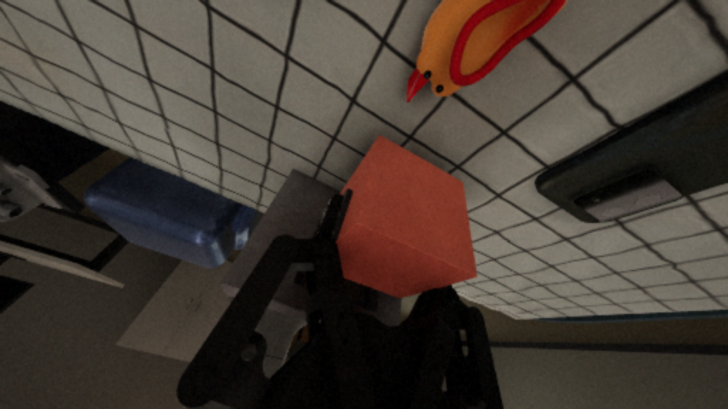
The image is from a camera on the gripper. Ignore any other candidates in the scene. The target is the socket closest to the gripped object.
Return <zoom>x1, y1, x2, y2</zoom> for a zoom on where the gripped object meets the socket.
<zoom>260, 169, 500, 409</zoom>
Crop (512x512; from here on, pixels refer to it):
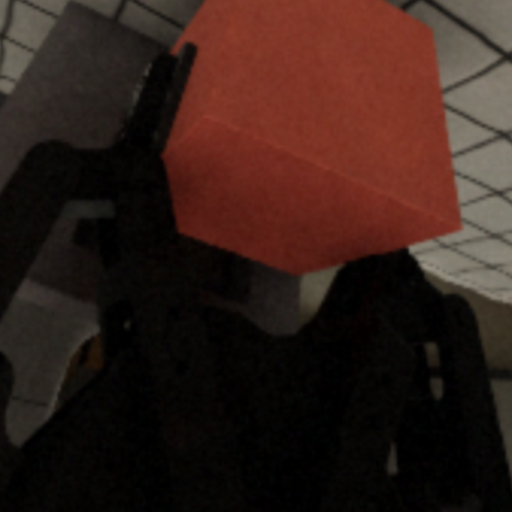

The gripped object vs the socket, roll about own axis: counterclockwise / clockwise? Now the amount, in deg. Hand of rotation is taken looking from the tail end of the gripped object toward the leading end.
1.1° counterclockwise

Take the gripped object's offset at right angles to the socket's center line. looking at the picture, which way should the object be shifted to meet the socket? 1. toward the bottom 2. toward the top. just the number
1

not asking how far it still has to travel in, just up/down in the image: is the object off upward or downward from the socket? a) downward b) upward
b

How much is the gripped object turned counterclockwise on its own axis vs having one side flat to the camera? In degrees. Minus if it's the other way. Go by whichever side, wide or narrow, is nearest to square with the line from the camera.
33.8

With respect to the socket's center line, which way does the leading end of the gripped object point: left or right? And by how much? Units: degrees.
0.6° left

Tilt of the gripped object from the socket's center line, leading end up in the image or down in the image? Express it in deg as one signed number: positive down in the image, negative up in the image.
1.1

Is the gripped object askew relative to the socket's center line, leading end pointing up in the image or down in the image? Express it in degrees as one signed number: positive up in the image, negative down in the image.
-1.1
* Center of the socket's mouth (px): (188, 185)
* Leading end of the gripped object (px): (229, 154)
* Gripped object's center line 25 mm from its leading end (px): (262, 127)
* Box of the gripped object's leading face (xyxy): [113, 49, 310, 277]
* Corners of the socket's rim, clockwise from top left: (138, 81), (274, 143), (247, 305), (70, 242)
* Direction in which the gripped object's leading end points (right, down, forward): [-0.44, 0.50, 0.75]
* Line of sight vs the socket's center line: 28.0°
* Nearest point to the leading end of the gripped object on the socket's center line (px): (216, 162)
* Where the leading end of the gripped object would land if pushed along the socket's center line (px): (200, 177)
